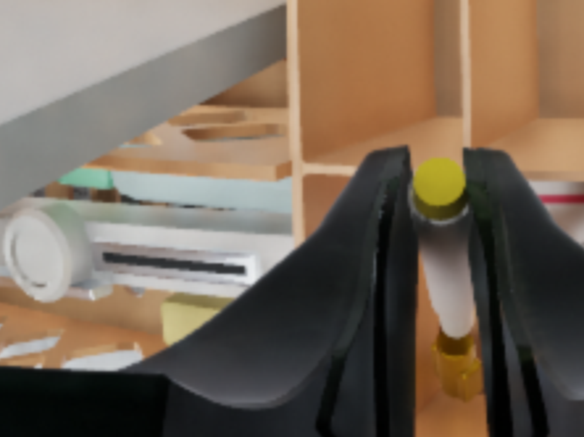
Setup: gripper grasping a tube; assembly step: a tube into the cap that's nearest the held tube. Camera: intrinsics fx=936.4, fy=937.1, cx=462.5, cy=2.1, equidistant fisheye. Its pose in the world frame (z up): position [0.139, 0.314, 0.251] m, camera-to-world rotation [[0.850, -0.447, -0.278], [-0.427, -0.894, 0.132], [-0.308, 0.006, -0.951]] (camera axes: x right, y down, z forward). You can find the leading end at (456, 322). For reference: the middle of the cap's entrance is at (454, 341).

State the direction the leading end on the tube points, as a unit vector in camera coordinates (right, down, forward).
[0.02, 0.51, 0.86]
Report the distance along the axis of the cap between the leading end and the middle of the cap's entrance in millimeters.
18.1 mm
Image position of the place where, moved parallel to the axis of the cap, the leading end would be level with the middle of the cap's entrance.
(459, 352)
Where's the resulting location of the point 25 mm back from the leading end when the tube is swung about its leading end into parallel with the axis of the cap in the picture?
(452, 273)
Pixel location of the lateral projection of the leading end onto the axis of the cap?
(451, 311)
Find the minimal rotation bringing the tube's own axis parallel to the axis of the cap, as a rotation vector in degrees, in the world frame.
[-12, 5, 4]
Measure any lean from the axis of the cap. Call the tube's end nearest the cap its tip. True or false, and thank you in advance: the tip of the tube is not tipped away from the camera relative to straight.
False
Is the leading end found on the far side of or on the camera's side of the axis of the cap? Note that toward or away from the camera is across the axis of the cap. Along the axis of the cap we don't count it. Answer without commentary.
Camera's side
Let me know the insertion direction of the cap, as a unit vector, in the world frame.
[-0.49, -0.55, -0.68]
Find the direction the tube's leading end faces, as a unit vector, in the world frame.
[-0.45, -0.35, -0.82]
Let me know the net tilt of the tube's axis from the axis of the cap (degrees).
14
